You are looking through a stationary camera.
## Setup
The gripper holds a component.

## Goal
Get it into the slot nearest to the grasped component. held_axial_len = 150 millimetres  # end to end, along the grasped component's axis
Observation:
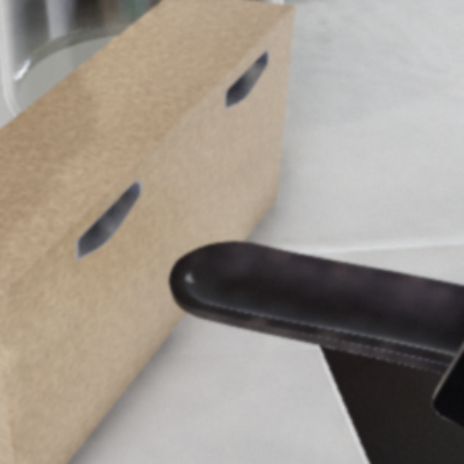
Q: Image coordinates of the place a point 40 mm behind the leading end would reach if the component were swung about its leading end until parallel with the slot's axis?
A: x=379, y=337
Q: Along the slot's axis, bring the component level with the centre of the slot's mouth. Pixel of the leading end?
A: x=88, y=237
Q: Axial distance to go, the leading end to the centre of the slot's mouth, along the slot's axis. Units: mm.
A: 21.3 mm
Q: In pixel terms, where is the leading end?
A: x=175, y=267
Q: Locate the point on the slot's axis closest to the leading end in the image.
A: x=196, y=250
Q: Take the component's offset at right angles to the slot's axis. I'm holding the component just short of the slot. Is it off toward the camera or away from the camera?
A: It's off toward the camera.
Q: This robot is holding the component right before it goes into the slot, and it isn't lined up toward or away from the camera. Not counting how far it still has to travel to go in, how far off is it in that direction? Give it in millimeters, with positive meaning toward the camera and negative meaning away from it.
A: +8.6 mm
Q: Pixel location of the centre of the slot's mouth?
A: x=110, y=222
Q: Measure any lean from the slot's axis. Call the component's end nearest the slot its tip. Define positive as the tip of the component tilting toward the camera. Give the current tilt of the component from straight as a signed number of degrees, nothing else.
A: -3.5
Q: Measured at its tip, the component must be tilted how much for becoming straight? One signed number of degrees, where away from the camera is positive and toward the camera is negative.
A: -3.5°
